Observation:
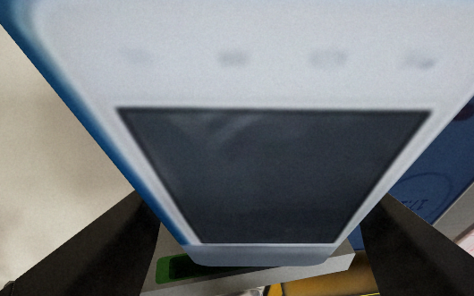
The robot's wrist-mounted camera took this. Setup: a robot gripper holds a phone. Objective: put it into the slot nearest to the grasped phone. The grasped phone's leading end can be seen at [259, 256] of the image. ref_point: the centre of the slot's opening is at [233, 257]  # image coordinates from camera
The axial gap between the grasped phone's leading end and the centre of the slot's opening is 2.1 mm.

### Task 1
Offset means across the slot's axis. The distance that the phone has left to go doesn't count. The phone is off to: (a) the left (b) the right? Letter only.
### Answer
b
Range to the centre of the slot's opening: 13.7 cm
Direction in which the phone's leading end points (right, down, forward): [-0.02, 0.53, 0.85]
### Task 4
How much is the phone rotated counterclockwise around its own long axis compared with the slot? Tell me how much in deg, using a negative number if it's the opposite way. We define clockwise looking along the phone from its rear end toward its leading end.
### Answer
-11
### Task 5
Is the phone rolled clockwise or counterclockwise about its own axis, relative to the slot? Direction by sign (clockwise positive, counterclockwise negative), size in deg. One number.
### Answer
11
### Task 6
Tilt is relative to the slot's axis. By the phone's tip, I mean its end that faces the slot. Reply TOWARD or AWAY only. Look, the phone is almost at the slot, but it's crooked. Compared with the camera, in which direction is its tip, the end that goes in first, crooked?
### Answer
AWAY
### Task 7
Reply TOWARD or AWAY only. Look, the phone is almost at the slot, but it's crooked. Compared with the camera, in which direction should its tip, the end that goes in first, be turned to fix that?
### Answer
TOWARD
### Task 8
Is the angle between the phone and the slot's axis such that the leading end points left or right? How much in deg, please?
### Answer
Right, 1 degree
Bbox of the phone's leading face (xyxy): [205, 245, 313, 267]
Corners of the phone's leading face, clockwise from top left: [207, 245], [311, 245], [313, 266], [205, 267]
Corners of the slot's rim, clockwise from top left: [169, 257], [289, 237], [296, 257], [168, 280]
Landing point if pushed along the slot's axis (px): [259, 258]
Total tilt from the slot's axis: 15 degrees
